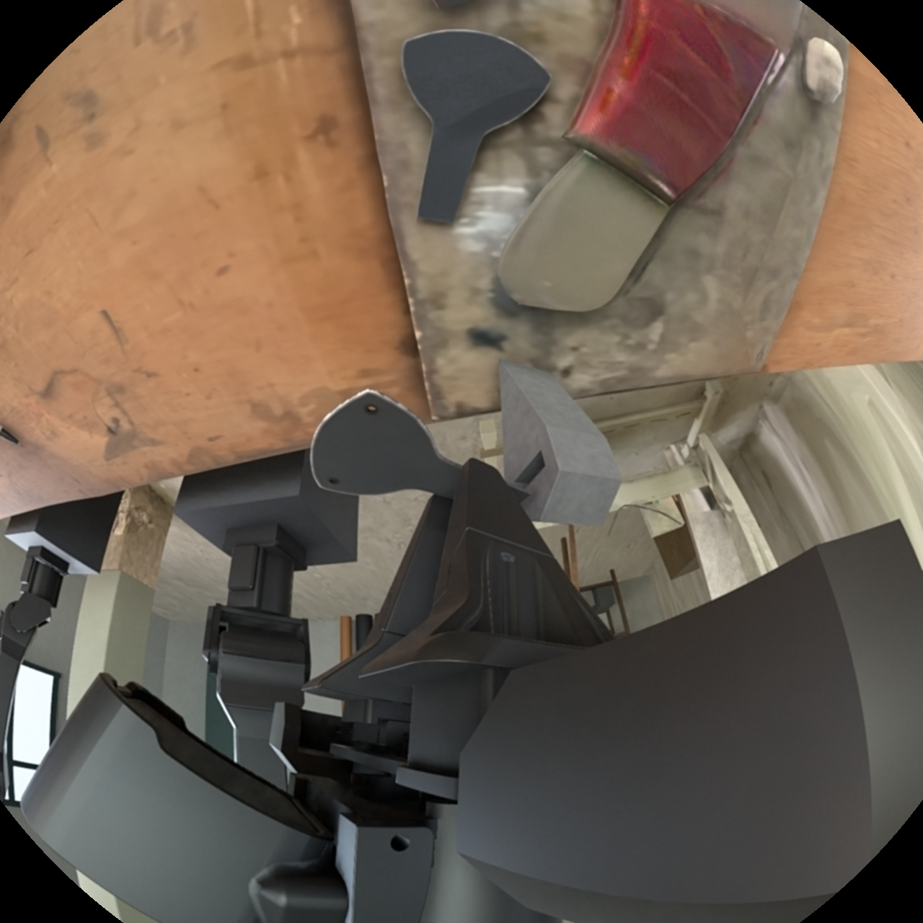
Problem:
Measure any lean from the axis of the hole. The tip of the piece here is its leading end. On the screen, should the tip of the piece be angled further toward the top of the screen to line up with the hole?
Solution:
Yes
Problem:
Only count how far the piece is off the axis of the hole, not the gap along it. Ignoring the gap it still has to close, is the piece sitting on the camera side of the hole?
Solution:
Yes
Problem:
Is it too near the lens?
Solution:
Yes
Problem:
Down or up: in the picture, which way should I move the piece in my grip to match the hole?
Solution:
up
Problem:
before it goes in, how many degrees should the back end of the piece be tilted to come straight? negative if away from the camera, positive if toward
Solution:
-4°
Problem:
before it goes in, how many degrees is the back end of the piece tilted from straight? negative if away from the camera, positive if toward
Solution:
+4°
